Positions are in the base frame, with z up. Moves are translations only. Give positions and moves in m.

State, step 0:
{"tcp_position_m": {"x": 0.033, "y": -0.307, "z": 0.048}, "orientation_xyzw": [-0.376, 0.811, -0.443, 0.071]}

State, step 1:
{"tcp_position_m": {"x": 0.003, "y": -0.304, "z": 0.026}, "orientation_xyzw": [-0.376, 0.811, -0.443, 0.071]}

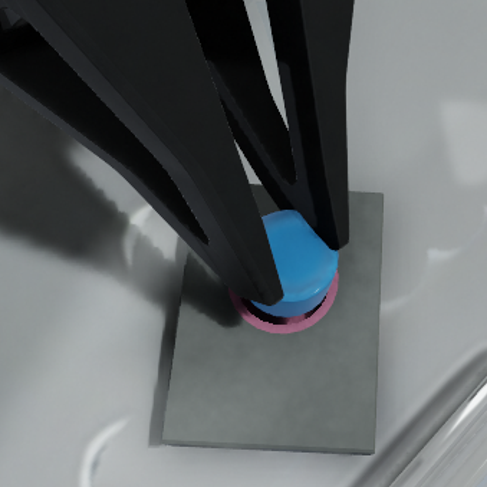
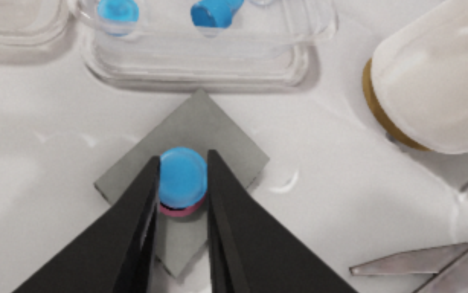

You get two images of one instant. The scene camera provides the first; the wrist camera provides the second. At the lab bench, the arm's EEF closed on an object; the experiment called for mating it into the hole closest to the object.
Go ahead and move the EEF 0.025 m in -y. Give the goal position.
{"x": 0.003, "y": -0.329, "z": 0.026}
